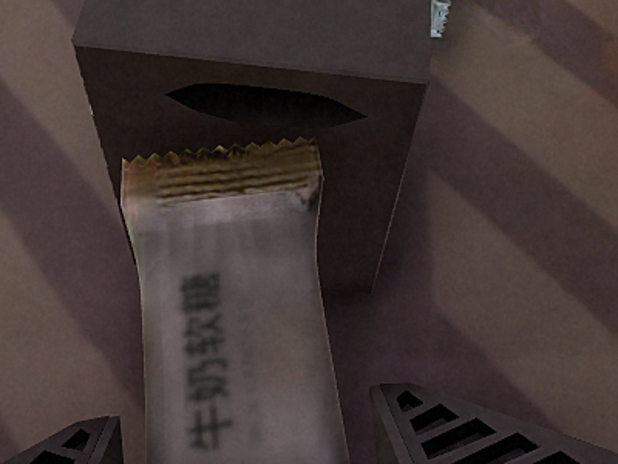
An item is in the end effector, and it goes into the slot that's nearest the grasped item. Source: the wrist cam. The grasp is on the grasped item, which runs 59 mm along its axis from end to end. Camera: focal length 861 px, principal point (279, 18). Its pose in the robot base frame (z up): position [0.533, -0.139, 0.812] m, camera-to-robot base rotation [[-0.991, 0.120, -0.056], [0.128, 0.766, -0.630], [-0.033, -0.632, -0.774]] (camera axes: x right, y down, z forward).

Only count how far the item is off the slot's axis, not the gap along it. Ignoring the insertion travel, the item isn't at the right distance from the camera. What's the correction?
Bring it closer to the camera.
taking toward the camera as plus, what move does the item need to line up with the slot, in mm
+4.6 mm
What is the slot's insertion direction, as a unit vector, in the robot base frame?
[-0.25, -0.97, 0.00]
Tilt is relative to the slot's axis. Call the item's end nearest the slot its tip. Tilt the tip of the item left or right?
Right
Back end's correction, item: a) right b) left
b
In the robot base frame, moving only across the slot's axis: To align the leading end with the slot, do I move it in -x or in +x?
-x
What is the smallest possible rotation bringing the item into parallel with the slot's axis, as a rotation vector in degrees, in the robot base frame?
[3, -1, -14]
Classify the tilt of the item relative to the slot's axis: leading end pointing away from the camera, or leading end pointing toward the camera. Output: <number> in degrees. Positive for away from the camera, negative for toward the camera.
-1
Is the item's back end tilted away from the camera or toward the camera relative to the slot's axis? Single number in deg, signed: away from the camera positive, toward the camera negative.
1
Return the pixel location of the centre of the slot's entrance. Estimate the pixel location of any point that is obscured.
(265, 106)
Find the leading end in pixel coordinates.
(219, 146)
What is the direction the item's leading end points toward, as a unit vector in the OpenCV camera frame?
[-0.13, -0.80, 0.58]
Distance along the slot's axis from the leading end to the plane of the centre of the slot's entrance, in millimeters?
4.1 mm
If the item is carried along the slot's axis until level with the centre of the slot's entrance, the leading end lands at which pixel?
(224, 119)
